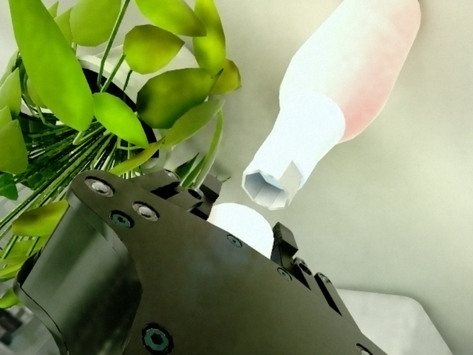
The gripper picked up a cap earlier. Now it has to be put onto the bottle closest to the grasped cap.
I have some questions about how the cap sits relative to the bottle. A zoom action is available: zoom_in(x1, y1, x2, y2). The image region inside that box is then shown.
zoom_in(170, 120, 340, 290)
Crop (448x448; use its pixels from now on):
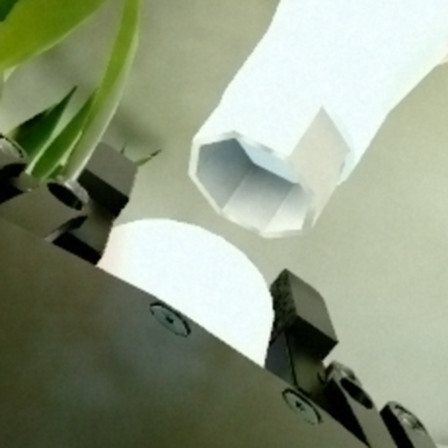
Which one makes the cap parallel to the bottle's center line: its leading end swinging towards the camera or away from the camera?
towards
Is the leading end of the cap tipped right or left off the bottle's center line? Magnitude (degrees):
9° left
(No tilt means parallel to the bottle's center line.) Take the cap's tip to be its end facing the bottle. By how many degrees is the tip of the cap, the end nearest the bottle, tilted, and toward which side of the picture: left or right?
9° to the left
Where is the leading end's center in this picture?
(172, 302)
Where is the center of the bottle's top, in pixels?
(250, 187)
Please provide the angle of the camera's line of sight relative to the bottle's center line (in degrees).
54
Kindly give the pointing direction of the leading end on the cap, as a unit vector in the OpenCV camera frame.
[0.24, -0.51, 0.83]
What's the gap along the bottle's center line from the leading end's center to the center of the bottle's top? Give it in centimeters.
2.53 cm
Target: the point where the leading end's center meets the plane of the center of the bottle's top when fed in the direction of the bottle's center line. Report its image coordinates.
(250, 186)
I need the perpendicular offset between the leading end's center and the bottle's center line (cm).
0.01
